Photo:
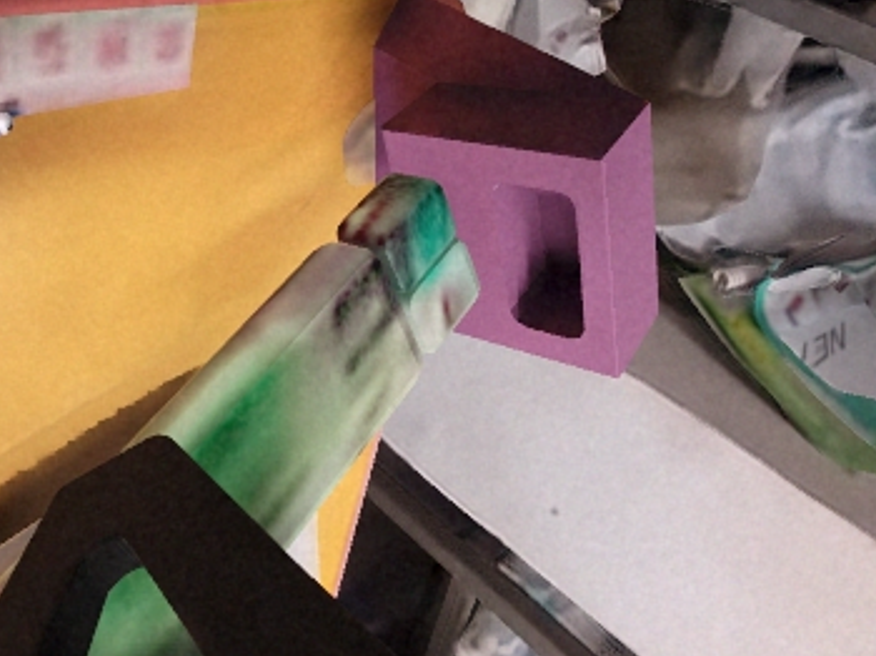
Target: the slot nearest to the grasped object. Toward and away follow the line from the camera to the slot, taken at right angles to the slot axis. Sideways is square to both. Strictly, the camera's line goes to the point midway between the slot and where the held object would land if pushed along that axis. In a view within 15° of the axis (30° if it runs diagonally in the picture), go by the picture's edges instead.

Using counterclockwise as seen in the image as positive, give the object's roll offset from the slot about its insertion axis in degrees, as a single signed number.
3
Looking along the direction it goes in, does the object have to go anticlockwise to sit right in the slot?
No
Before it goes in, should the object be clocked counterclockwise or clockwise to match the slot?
clockwise
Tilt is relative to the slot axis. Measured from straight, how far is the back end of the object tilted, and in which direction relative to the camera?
10°, away from the camera
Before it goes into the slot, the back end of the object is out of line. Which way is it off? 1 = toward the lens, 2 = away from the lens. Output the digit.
2
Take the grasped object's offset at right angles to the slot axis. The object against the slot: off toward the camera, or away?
toward the camera
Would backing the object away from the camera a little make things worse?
No
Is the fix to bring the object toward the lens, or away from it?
Away from the lens, 1.5 mm.
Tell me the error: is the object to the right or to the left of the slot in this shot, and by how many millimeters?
To the left, 15.7 millimeters
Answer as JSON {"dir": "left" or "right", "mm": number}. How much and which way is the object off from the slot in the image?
{"dir": "left", "mm": 15.7}
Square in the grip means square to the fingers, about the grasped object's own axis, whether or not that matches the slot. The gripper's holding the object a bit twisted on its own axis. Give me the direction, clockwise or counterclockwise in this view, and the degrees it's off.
Clockwise, 3°
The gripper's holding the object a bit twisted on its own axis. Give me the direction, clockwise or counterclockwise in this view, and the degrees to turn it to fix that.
Counterclockwise, 3°
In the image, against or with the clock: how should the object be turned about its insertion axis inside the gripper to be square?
against the clock
